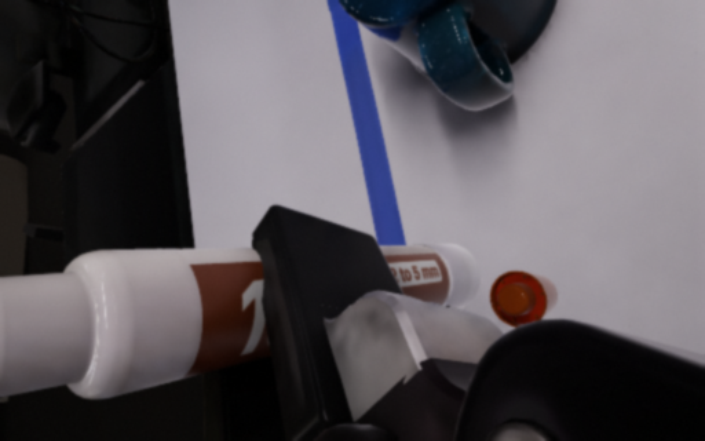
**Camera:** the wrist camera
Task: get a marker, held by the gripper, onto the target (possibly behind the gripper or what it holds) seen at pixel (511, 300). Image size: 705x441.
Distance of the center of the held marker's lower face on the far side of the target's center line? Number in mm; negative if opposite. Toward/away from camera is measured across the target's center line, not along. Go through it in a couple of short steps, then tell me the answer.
Leading end at (450, 276), target at (511, 300)
Gap along the axis ≈ 32.9 mm
Pushed straight on, it lands at (494, 272)
Its miss has a component of 11.2 px away from the camera
Scale that way ≈ 2.98 px/mm
Offset = 11.2 / 2.98 = 3.8 mm
Final answer: 3.8
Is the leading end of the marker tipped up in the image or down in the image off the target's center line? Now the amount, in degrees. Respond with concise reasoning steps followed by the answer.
Leading end at (450, 276)
50 mm back along its center line: (325, 292)
If it were straight, that would be at (330, 285)
The difference has a component of 5.7 px down in the image
At about 5.38 px/mm, that's 5.7 / 5.38 = 1.1 mm
Its back end leans asin(1.1 / 50) = 1° that way, so its leading end points up in the image
Final answer: Up, 1 degree
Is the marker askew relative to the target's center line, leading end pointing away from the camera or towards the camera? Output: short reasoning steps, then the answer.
If it were straight, the marker would be seen about 26° from end-on
It's seen about 28° from end-on
Its back end leans 28 - 26 = 2° away from the camera, so its leading end points towards the camera
Final answer: Towards
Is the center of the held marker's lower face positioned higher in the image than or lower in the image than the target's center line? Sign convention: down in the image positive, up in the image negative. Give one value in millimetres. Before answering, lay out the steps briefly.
Leading end at (450, 276), target at (511, 300)
Gap along the axis ≈ 32.9 mm
Pushed straight on, it lands at (494, 272)
Its miss has a component of 30.3 px up in the image
Scale that way ≈ 3.1 px/mm
Offset = 30.3 / 3.1 = 9.8 mm
Final answer: -9.8
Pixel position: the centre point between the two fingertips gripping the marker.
(286, 273)
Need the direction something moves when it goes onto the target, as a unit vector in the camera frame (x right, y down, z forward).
[0.62, 0.06, 0.78]
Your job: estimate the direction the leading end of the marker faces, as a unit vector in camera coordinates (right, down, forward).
[0.64, 0.04, 0.77]
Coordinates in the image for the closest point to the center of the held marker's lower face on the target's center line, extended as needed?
(469, 310)
